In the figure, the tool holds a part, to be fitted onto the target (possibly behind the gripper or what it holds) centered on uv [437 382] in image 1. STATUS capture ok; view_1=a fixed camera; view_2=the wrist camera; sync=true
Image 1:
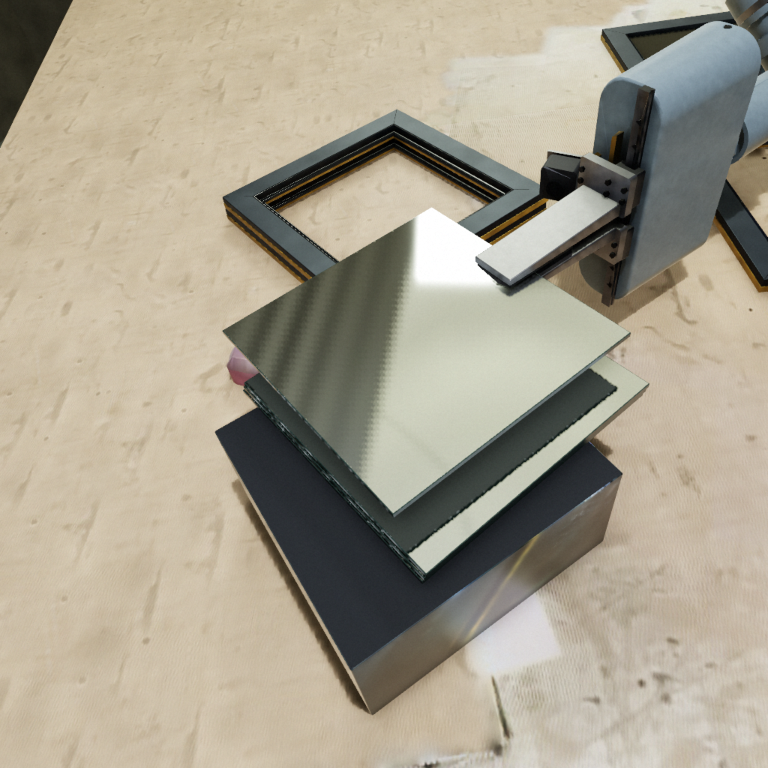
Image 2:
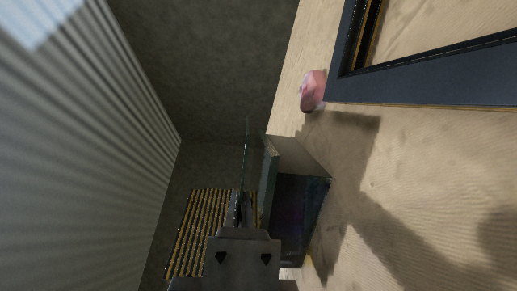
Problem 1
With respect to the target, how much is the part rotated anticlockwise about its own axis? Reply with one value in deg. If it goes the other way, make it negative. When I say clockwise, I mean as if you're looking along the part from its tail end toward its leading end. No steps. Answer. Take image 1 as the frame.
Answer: -1
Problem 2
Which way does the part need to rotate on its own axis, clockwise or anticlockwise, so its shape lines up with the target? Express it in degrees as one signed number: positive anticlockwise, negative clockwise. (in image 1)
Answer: 1
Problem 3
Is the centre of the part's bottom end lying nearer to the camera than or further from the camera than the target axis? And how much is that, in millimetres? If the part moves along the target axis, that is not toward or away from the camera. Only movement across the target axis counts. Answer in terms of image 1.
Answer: 19 mm further
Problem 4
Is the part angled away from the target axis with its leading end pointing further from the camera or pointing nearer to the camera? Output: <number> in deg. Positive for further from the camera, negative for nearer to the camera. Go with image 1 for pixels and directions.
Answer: 0
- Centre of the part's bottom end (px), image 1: (416, 335)
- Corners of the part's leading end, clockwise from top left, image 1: (223, 333), (432, 210), (630, 336), (393, 517)
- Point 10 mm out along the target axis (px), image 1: (436, 371)
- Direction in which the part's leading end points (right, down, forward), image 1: [0.12, 0.64, 0.76]
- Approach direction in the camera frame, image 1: [0.11, 0.64, 0.76]
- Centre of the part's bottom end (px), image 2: (241, 178)
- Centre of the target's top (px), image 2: (254, 191)
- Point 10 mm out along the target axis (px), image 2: (247, 191)
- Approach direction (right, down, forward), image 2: [0.99, 0.11, 0.11]
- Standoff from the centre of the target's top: 21 mm
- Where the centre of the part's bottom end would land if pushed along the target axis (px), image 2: (256, 180)
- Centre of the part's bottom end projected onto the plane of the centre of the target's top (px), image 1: (419, 359)
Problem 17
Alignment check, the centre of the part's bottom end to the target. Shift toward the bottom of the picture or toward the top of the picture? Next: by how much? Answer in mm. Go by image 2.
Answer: 16 mm down
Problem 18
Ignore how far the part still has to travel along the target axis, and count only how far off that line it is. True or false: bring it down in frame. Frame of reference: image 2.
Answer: True
